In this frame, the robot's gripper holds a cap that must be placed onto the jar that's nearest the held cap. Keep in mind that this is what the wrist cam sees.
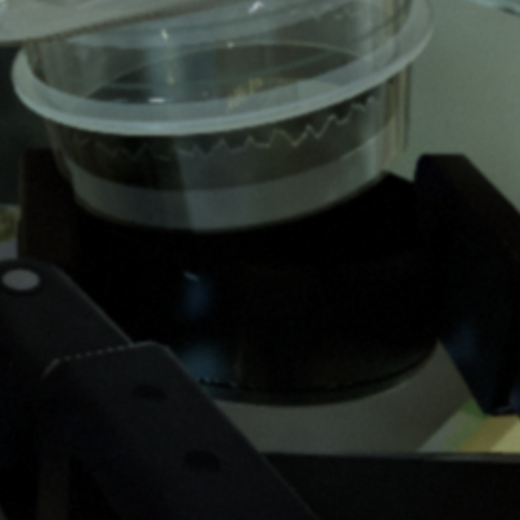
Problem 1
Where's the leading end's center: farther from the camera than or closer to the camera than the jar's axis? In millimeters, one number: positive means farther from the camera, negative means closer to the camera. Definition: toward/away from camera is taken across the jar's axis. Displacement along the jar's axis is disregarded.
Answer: -1
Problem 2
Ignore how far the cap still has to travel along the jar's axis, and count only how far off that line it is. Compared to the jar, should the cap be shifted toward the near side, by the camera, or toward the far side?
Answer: Toward the far side, 1 mm.
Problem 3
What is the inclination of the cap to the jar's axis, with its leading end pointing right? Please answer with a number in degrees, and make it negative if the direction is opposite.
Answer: 12
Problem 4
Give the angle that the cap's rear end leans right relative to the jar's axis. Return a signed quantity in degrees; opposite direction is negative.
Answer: -12
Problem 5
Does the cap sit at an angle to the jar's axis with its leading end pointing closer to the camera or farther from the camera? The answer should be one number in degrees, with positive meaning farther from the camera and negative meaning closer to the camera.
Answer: 10
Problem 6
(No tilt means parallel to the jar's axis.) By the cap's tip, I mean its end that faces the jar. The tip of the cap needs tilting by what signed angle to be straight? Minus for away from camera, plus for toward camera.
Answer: +10°
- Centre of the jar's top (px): (228, 144)
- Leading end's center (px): (254, 196)
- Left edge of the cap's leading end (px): (65, 183)
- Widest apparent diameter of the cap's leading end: 393 px
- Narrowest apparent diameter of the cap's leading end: 123 px
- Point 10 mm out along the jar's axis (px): (237, 205)
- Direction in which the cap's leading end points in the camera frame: [0.02, -0.95, -0.32]
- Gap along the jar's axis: 8 mm
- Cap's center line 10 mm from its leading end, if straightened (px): (261, 254)
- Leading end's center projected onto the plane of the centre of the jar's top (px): (248, 146)
